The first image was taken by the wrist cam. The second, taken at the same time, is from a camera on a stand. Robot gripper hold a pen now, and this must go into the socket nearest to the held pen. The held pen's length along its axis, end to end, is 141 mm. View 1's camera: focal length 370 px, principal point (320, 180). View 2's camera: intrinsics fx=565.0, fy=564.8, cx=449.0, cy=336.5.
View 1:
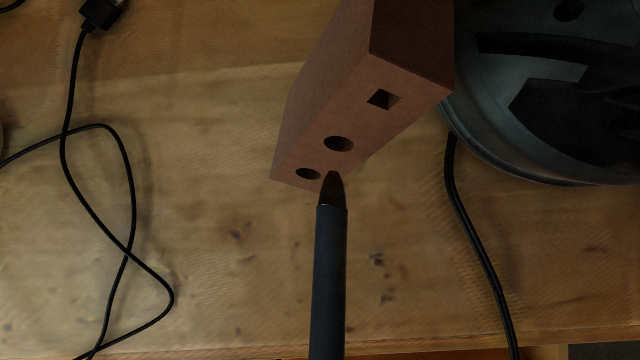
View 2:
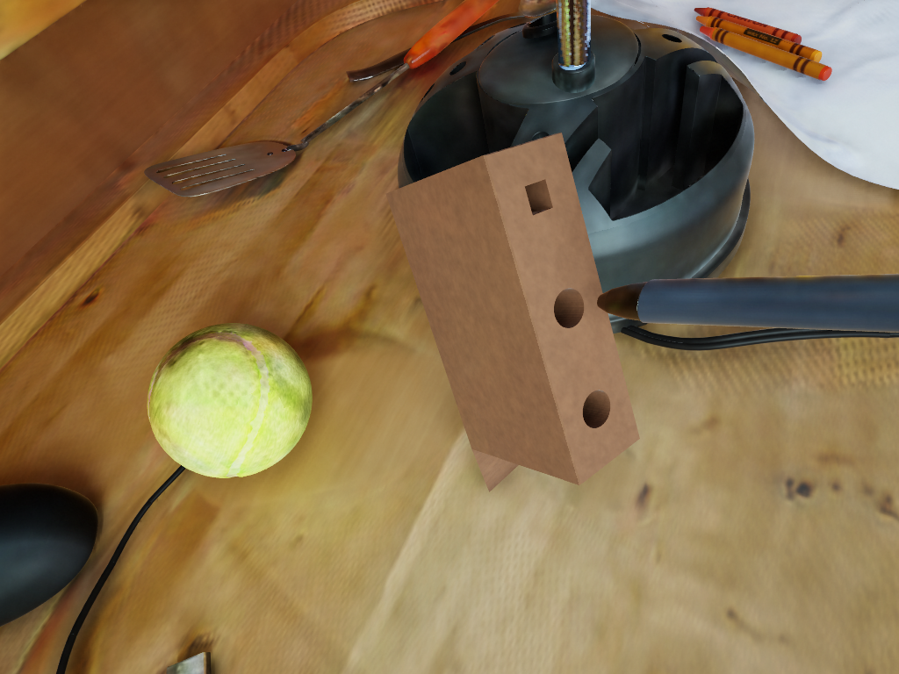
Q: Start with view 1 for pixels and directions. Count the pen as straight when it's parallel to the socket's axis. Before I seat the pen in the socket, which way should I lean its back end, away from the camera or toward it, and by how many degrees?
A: Toward the camera, by 7 degrees.

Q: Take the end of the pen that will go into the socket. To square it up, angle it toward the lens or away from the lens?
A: Away from the lens

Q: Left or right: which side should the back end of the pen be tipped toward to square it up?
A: Left

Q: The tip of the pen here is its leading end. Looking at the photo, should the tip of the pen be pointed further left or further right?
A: It should be pointed further right.

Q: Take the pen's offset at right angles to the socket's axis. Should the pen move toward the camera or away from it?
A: away

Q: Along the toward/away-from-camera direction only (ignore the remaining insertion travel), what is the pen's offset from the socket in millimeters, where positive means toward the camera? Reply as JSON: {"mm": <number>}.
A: {"mm": 2.4}

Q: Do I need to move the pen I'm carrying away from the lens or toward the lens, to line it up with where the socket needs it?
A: I need to move it away from the lens.
